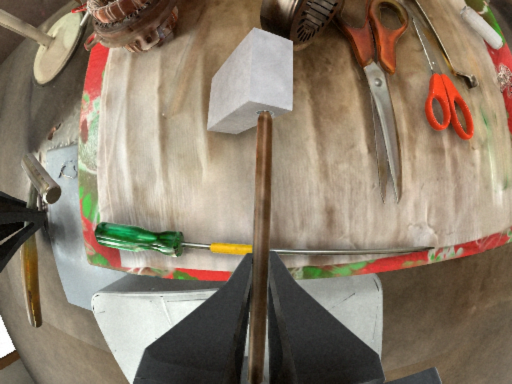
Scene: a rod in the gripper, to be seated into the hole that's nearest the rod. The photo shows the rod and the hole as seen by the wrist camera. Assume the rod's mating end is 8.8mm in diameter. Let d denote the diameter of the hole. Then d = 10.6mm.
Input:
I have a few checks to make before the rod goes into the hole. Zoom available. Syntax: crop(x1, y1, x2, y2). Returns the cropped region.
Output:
crop(220, 70, 320, 170)
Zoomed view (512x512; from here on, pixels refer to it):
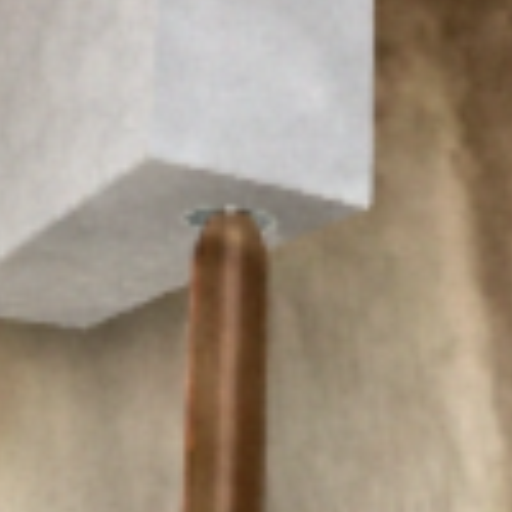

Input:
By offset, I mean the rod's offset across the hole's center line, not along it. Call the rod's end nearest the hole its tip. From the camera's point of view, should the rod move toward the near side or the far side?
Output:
Toward the far side.

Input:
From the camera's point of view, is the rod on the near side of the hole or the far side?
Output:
The near side.

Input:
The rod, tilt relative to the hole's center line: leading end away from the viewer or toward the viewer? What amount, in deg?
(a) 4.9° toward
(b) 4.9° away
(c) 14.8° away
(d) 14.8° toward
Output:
c

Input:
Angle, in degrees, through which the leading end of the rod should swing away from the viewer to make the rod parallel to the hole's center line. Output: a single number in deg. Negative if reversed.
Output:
-14.8
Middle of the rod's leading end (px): (231, 225)
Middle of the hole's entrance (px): (229, 220)
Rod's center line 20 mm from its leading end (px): (226, 380)
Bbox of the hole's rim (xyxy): [185, 207, 273, 233]
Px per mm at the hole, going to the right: 8.2
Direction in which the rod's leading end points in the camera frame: [0.04, -0.98, 0.22]
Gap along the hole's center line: 3.0 mm
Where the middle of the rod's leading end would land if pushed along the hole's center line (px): (232, 201)
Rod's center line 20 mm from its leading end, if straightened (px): (223, 393)
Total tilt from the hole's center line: 14.9°
